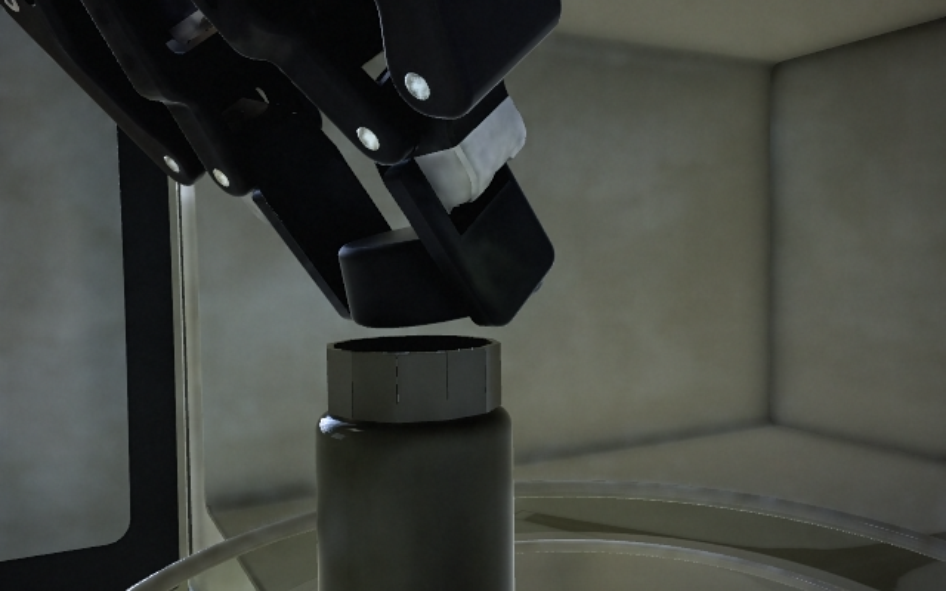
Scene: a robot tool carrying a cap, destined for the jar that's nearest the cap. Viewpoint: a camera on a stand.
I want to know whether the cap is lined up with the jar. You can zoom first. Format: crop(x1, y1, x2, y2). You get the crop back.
crop(210, 140, 620, 550)
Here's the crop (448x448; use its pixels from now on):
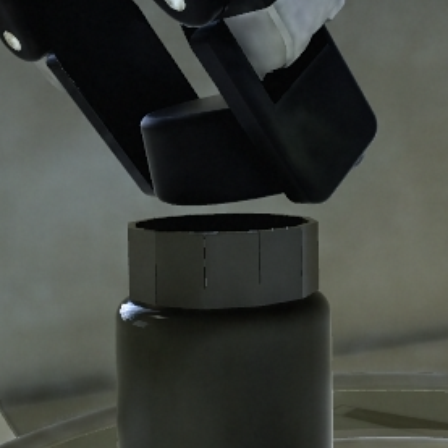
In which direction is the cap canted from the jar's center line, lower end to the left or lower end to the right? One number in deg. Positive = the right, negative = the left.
10
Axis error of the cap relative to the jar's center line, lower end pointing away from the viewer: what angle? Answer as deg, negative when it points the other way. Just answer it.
7
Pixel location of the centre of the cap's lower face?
(261, 178)
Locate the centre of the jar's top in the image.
(222, 222)
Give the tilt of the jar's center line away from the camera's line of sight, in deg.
84°
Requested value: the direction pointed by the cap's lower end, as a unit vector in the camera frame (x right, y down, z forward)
[0.18, 0.97, 0.17]
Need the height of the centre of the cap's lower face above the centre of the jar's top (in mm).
7.9 mm
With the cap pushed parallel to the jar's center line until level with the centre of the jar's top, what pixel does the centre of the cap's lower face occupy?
(262, 217)
